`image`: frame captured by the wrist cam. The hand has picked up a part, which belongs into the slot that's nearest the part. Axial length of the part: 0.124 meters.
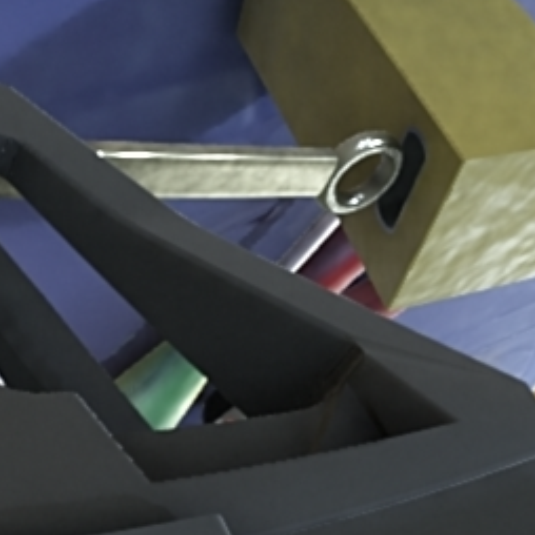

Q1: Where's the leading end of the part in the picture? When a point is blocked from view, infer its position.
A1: (394, 172)
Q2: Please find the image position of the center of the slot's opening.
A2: (399, 180)
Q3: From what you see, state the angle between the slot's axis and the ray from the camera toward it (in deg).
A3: 58
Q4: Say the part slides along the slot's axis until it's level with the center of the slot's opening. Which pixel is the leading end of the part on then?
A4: (399, 171)
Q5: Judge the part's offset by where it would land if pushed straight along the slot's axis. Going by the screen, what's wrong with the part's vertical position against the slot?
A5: It's high
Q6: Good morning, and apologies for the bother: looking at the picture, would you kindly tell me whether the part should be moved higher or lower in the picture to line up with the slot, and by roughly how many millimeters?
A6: Lower, by 1.6 mm
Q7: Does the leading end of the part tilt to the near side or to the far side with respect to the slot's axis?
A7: far side
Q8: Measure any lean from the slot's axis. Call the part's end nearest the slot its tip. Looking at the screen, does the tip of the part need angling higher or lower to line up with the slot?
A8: Higher
